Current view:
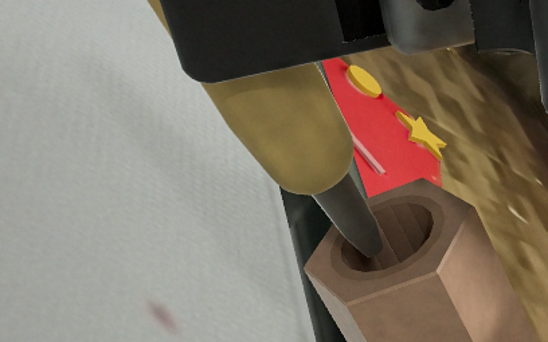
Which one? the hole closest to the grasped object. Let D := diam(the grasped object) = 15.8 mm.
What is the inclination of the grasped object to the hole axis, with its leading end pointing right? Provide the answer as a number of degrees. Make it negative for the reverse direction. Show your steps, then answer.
Leading end at (374, 249)
30 mm back along its center line: (282, 110)
If it were straight, that would be at (294, 103)
The difference has a component of 14.4 px left
At about 6.7 px/mm, that's 14.4 / 6.7 = 2.1 mm
Its rear end leans asin(2.1 / 30) = 4° that way, so its leading end points right
Final answer: +4

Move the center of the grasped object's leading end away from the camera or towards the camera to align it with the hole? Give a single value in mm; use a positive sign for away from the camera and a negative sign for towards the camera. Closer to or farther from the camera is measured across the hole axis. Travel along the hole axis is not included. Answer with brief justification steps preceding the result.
Leading end at (374, 249), hole at (386, 236)
Gap along the axis ≈ 0.5 mm
Pushed straight in, it lands at (375, 252)
Its miss has a component of 8.5 px towards the camera
Scale that way ≈ 3.46 px/mm
Offset = 8.5 / 3.46 = 2.5 mm
Final answer: +2.5

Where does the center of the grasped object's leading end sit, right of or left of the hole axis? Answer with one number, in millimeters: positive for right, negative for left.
-2.8
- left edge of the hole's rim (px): (341, 260)
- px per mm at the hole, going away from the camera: 3.4
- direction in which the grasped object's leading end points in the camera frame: [0.47, 0.75, 0.47]
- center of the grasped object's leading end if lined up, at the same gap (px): (385, 234)
